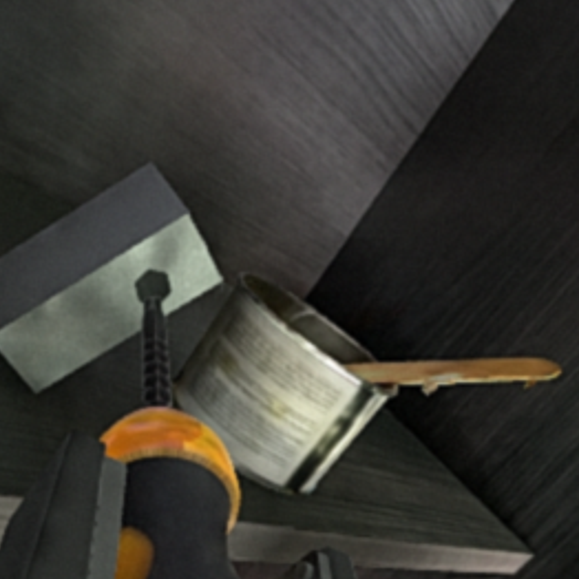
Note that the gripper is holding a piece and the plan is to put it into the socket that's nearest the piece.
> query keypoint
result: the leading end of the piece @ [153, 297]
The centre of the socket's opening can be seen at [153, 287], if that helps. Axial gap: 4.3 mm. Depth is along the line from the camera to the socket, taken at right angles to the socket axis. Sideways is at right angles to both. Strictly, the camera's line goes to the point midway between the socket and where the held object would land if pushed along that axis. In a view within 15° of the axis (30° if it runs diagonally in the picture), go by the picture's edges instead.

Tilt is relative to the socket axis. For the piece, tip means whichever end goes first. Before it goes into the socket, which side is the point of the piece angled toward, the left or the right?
It's angled toward the right.
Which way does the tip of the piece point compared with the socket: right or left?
Right
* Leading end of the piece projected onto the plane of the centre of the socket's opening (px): [149, 290]
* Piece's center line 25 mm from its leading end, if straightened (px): [174, 342]
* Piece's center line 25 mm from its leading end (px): [154, 345]
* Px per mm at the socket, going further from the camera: 3.7
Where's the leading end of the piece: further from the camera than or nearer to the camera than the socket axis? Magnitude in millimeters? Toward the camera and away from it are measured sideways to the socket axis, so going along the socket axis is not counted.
0.3 mm further
